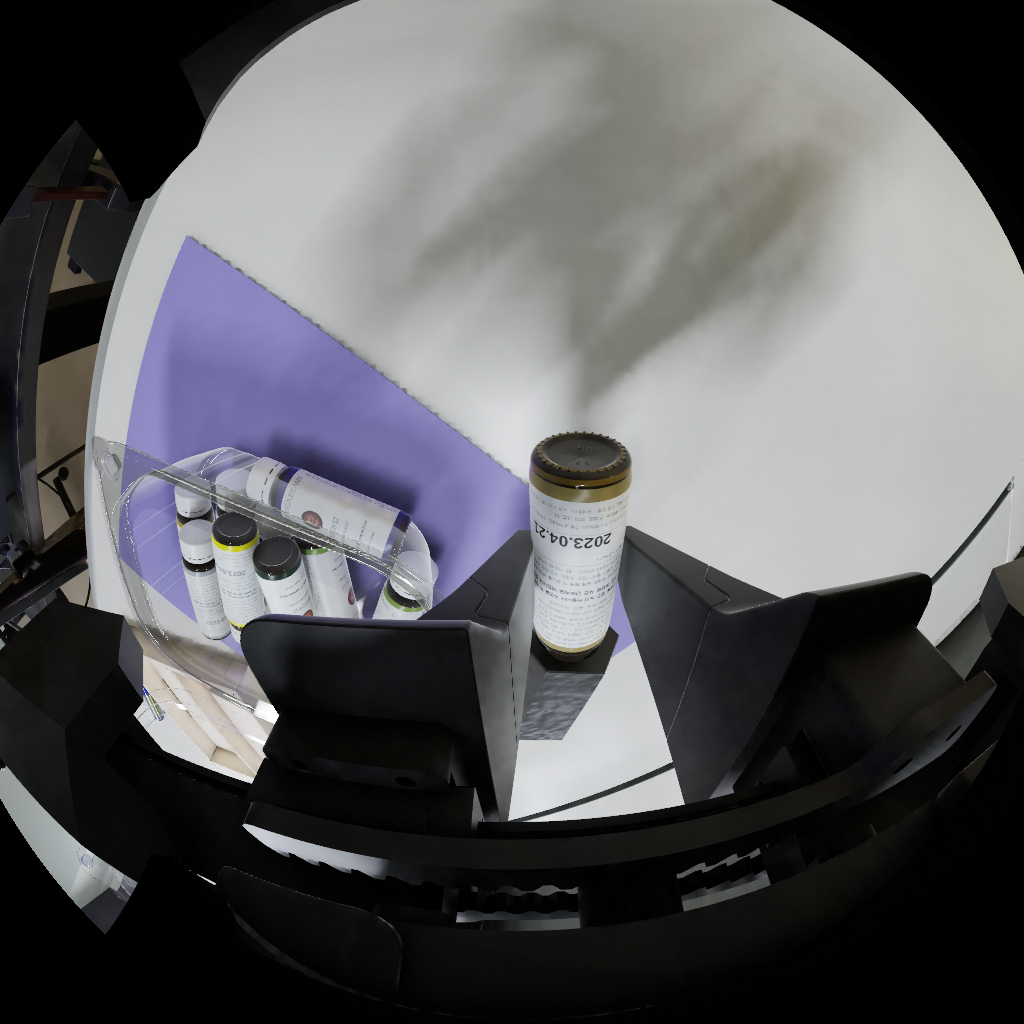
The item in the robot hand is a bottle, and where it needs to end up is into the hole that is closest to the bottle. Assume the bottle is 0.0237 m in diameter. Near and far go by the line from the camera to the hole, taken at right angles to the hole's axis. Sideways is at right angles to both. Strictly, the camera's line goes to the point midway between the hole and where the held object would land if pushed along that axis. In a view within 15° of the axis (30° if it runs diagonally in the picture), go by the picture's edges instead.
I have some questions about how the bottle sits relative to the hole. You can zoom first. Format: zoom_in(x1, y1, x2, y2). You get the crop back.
zoom_in(380, 410, 780, 810)
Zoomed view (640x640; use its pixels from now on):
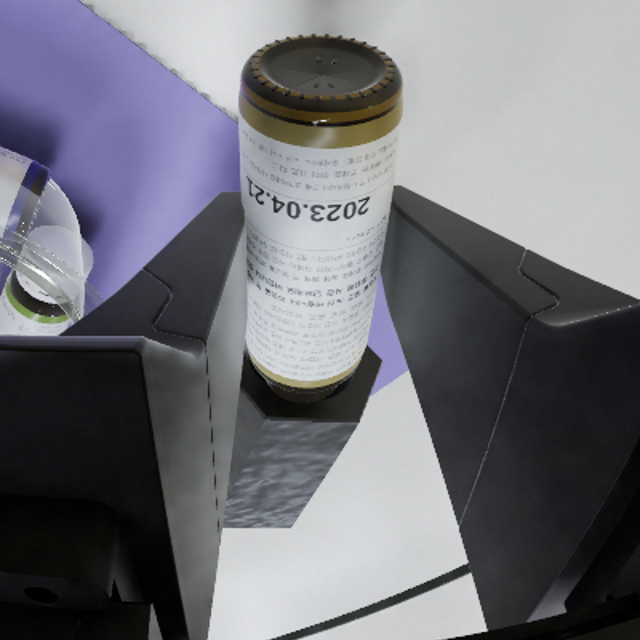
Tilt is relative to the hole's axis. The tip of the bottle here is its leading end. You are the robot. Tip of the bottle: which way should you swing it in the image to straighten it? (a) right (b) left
b
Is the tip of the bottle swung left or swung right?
It's swung right.
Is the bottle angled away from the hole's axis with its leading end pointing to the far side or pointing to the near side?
far side
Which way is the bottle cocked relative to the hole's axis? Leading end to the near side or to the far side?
far side
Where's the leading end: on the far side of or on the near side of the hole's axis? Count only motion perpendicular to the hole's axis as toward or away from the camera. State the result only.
near side
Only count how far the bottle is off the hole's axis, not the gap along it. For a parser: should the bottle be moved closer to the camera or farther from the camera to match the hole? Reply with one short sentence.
It should be moved farther from the camera.
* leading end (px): (303, 371)
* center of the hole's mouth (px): (300, 355)
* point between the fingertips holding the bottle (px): (297, 218)
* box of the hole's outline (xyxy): [245, 315, 354, 400]
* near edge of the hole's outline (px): (282, 393)
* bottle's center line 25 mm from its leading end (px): (309, 289)
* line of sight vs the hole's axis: 46 degrees
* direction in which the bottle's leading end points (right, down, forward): [0.05, 0.81, 0.58]
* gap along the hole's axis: 5.0 mm
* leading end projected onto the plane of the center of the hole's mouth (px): (296, 386)
